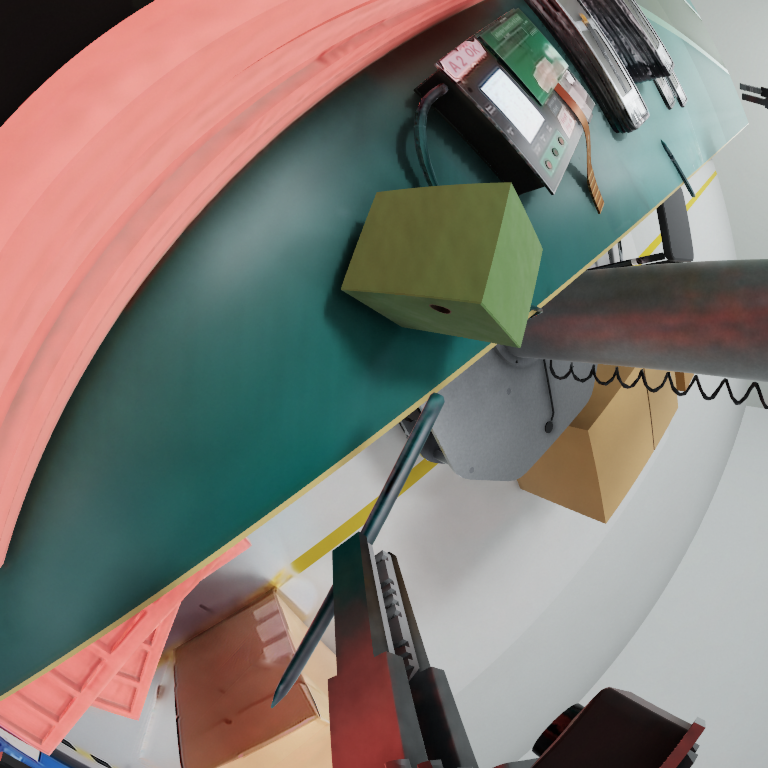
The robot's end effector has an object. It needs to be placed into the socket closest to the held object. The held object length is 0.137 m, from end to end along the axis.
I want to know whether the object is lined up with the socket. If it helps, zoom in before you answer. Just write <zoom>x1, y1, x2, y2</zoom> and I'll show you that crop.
<zoom>300, 250, 550, 500</zoom>
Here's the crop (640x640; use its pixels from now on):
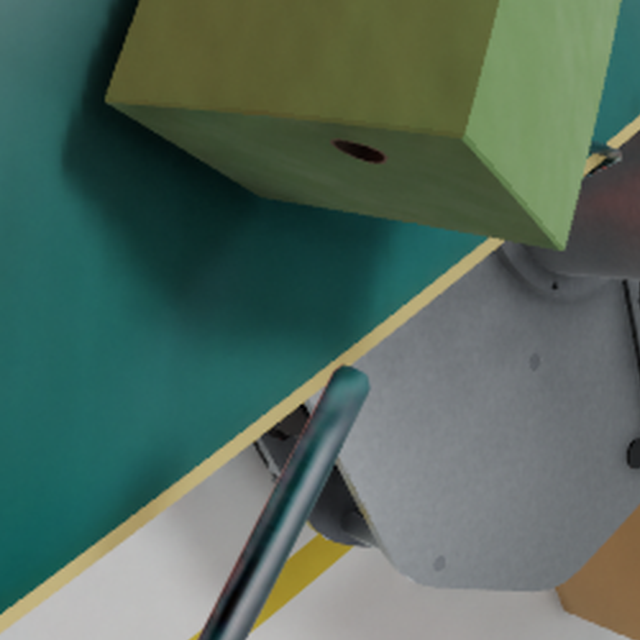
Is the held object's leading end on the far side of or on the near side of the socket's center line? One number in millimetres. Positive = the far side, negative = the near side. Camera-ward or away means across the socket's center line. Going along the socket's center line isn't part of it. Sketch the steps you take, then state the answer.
Leading end at [356, 371], socket at [358, 151]
Gap along the axis ≈ 28.0 mm
Pushed straight in, it lands at [415, 173]
Its miss has a component of 4.0 px to the far side
Scale that way ≈ 1.96 px/mm
Offset = 4.0 / 1.96 = 2.0 mm
Final answer: 2.0
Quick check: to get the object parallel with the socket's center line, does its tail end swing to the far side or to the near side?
Far side
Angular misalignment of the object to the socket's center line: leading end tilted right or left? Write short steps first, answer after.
Leading end at [356, 371]
30 mm back along its center line: [255, 578]
If it were straight, that would be at [287, 587]
The difference has a component of 34.1 px left
At about 7.66 px/mm, that's 34.1 / 7.66 = 4.5 mm
Its tail end leans asin(4.5 / 30) = 9° that way, so its leading end points right
Final answer: Right
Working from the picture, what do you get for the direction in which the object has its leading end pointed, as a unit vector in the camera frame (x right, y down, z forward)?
[0.45, -0.88, 0.17]
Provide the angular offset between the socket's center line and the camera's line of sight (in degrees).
74
